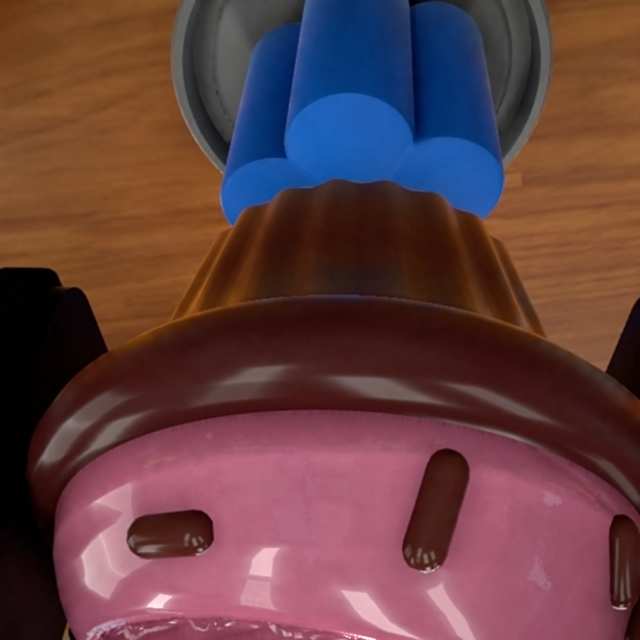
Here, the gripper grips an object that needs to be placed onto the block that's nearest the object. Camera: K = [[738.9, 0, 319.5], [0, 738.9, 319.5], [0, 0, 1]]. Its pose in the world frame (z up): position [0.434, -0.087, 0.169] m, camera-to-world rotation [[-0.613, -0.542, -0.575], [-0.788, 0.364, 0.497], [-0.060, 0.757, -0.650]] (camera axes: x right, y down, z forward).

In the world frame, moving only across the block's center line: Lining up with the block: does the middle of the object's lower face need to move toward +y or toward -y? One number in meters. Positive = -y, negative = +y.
-0.006
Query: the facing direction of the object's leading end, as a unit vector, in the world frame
[0.00, -0.01, -1.00]
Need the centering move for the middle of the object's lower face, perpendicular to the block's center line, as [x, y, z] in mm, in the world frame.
[-7.6, 5.5, 0.0]
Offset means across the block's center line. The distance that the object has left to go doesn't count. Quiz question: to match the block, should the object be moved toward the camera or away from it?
Away from it
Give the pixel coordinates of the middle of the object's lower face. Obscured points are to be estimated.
[358, 297]
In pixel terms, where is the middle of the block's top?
[361, 218]
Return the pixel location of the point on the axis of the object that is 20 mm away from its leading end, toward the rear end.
[350, 463]
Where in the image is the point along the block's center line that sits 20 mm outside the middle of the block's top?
[357, 331]
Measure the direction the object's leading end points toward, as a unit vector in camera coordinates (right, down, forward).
[0.07, -0.76, 0.65]
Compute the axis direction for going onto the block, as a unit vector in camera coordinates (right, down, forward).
[0.06, -0.76, 0.65]
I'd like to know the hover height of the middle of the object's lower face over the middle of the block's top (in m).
0.023
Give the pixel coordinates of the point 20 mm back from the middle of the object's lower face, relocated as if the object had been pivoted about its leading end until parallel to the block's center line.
[352, 463]
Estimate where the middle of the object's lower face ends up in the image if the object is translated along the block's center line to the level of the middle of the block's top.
[362, 162]
